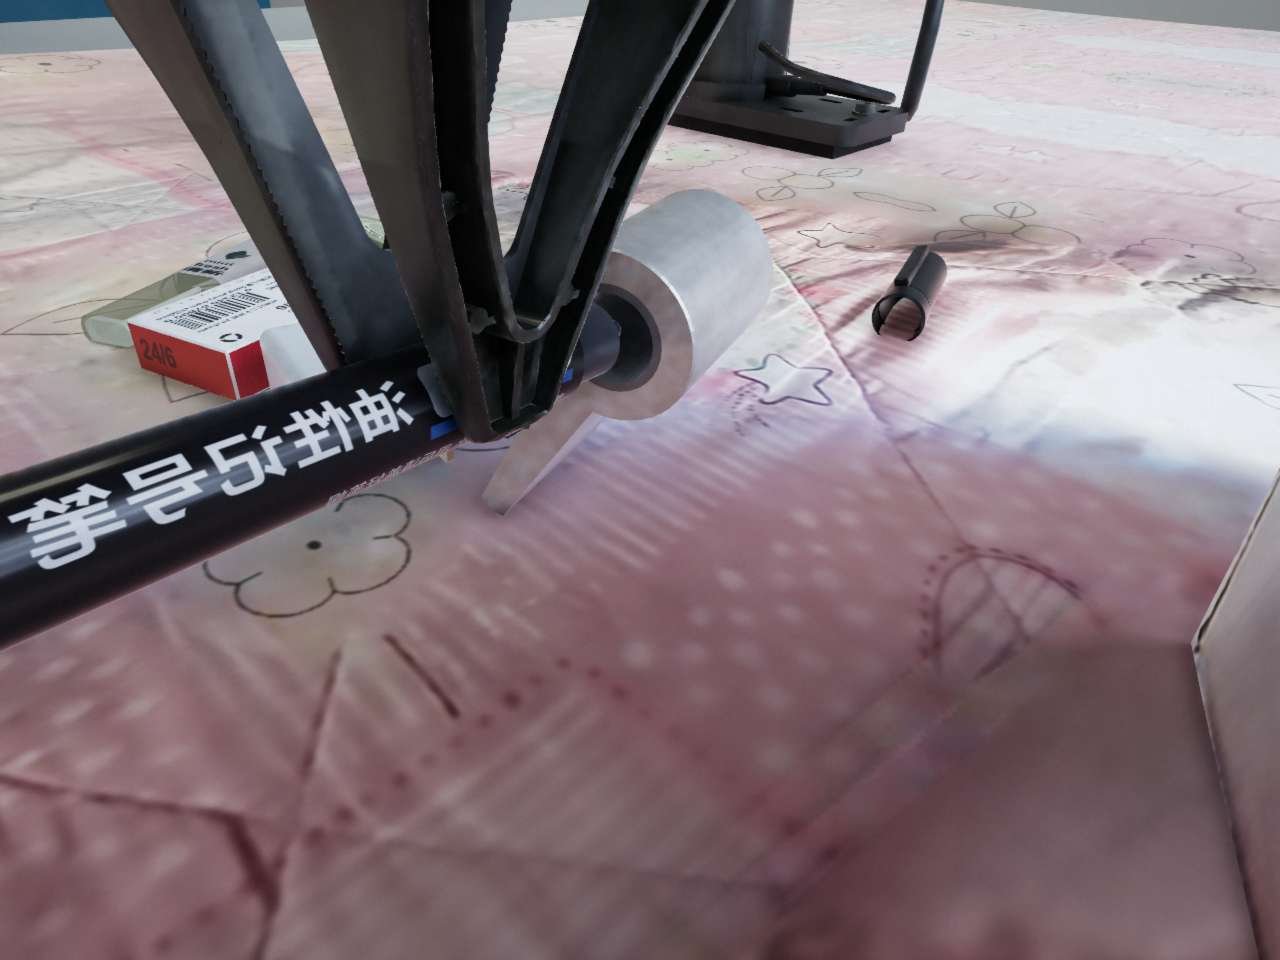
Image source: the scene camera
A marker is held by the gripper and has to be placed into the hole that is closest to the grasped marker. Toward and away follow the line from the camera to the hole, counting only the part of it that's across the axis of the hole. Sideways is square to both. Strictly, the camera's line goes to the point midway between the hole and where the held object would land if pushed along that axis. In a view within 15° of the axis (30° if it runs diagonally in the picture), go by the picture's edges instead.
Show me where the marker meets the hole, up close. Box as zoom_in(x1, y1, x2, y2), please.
zoom_in(380, 180, 750, 550)
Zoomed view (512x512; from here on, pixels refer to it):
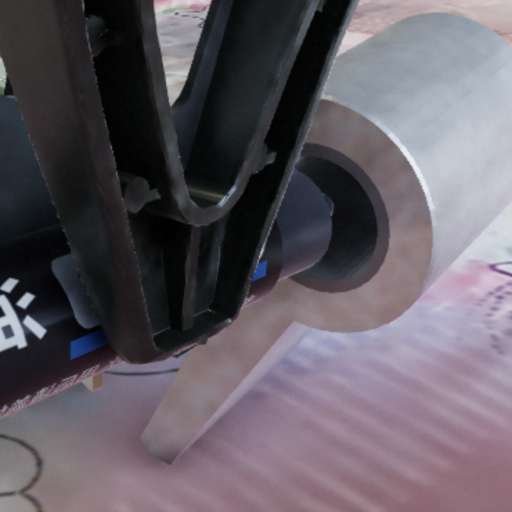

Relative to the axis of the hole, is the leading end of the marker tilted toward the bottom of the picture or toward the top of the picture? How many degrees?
Down, 10°

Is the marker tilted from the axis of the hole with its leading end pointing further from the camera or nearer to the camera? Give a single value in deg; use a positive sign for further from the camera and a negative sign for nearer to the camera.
-1

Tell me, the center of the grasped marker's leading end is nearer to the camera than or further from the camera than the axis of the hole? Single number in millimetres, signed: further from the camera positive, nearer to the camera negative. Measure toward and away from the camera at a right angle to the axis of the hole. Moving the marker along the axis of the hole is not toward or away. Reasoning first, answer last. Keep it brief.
Leading end at (327, 204), hole at (317, 220)
Gap along the axis ≈ 2.6 mm
Pushed straight in, it lands at (337, 196)
Its miss has a component of 29.8 px nearer to the camera
Scale that way ≈ 6.84 px/mm
Offset = 29.8 / 6.84 = 4.4 mm
Final answer: -4.4
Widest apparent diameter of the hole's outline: 133 px
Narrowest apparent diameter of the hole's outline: 107 px
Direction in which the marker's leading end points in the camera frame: [0.54, -0.35, 0.76]
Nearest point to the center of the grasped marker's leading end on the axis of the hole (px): (307, 228)
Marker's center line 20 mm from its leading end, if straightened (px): (240, 271)
